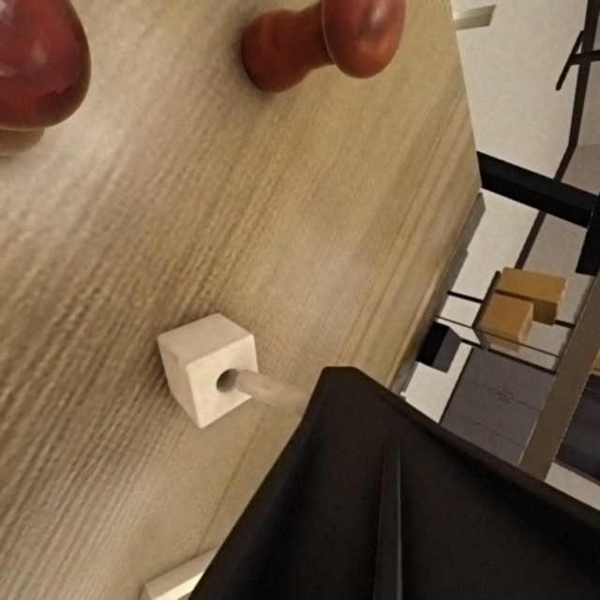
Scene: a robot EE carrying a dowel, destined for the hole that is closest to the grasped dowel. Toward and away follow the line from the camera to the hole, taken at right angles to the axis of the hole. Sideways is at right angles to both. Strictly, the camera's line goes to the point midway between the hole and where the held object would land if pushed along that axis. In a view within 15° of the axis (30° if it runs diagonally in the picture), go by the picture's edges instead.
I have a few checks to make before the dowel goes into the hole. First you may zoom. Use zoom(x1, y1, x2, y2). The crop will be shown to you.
zoom(200, 330, 320, 450)
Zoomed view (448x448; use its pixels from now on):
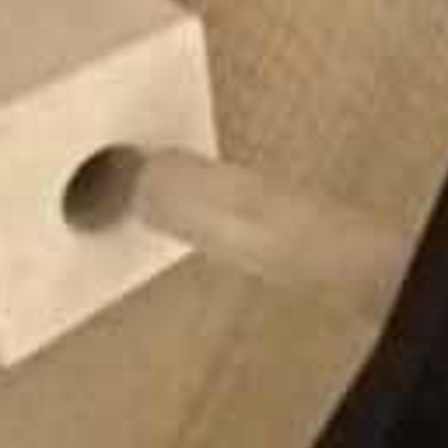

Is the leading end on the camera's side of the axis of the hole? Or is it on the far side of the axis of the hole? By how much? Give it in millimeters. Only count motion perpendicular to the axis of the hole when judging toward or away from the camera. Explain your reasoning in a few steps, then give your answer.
Leading end at (163, 186), hole at (109, 191)
Gap along the axis ≈ 1.4 mm
Pushed straight in, it lands at (156, 180)
Its miss has a component of 28.4 px away from the camera
Scale that way ≈ 6.52 px/mm
Offset = 28.4 / 6.52 = 4.4 mm
=> far side, 4.4 mm

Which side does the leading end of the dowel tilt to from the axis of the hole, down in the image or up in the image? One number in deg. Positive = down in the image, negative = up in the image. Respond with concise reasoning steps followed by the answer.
Leading end at (163, 186)
20 mm back along its center line: (304, 241)
If it were straight, that would be at (281, 285)
The difference has a component of 48.5 px up in the image
At about 10.9 px/mm, that's 48.5 / 10.9 = 4.4 mm
Its back end leans asin(4.4 / 20) = 13° that way, so its leading end points down in the image
=> 13
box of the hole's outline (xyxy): [64, 146, 151, 237]
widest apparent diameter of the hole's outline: 105 px
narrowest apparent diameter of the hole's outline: 69 px
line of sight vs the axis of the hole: 45 degrees
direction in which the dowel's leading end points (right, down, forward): [-0.79, -0.10, 0.60]
